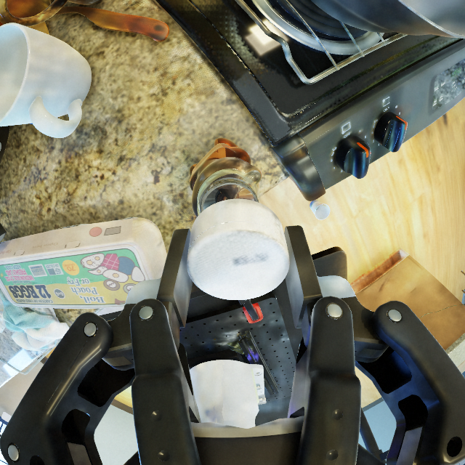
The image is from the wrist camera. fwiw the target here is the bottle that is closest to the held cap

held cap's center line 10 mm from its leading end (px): (237, 254)

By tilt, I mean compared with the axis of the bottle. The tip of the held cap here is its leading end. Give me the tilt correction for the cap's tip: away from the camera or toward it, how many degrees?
Away from the camera, 11°
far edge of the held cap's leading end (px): (245, 270)

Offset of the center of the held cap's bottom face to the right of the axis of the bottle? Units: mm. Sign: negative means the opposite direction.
0

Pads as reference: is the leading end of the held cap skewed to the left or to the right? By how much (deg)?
0 deg
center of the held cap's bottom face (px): (237, 239)
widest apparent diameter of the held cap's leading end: 93 px
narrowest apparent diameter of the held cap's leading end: 72 px
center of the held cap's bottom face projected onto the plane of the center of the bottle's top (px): (230, 211)
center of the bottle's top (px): (230, 211)
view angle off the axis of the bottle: 21 deg
